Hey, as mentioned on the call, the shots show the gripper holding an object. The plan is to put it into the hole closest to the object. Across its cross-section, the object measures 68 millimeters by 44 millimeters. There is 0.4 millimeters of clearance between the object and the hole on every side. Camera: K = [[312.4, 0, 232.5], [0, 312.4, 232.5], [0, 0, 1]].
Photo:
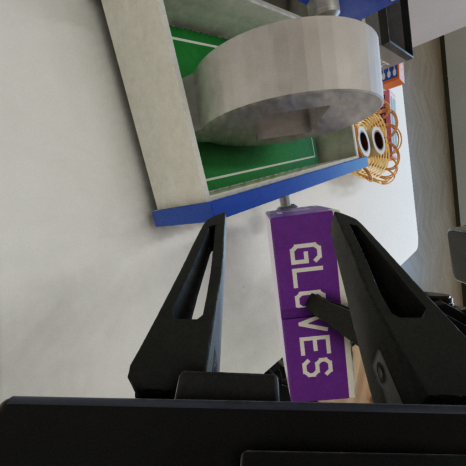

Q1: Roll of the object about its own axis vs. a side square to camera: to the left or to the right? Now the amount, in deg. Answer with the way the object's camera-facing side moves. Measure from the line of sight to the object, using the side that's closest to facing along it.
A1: 8.0 degrees right
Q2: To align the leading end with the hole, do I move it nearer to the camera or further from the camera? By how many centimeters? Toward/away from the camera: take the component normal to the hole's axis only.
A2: Can't tell exactly from this view: probably between 0.3 cm nearer and 1.0 cm further. A closer look or another angle would help.
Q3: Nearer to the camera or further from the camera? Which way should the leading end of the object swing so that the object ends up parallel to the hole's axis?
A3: Further
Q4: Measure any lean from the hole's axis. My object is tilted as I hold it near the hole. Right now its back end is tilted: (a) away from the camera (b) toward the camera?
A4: a
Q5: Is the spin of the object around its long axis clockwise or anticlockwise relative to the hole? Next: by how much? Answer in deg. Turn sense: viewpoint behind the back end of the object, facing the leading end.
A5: 0.0 degrees
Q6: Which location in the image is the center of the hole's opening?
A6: [287, 125]
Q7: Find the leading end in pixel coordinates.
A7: [297, 210]
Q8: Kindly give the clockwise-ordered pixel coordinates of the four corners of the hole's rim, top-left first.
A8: [257, 115], [331, 105], [310, 132], [256, 140]
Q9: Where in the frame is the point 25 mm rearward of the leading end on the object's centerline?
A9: [300, 244]
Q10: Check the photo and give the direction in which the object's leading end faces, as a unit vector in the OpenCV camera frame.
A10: [-0.13, -0.98, -0.12]
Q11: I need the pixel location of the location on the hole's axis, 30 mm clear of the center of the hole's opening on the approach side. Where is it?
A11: [292, 167]
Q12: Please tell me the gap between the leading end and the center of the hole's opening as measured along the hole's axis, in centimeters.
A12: 6.2
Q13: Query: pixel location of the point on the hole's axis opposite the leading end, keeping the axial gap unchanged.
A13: [297, 210]
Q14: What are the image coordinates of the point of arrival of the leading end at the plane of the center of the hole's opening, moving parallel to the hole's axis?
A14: [287, 125]
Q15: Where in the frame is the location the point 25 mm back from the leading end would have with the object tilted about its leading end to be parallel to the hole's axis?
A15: [300, 244]
